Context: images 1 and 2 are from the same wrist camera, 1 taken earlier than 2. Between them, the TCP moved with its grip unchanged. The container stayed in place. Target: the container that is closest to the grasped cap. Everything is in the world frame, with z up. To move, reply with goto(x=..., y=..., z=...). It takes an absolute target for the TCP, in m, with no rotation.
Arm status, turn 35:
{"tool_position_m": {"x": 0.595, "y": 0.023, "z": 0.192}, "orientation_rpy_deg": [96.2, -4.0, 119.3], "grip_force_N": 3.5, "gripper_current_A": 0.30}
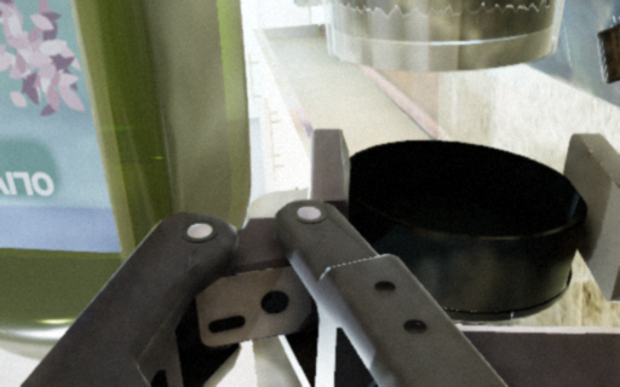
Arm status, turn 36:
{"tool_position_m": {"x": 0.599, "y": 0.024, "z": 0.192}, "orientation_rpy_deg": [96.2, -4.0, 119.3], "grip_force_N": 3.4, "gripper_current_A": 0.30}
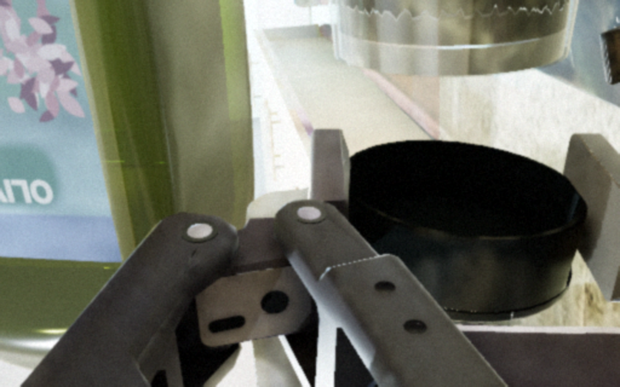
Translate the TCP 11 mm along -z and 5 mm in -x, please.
goto(x=0.594, y=0.024, z=0.181)

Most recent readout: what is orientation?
[96.2, -4.0, 119.3]

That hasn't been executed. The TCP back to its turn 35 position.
goto(x=0.595, y=0.023, z=0.192)
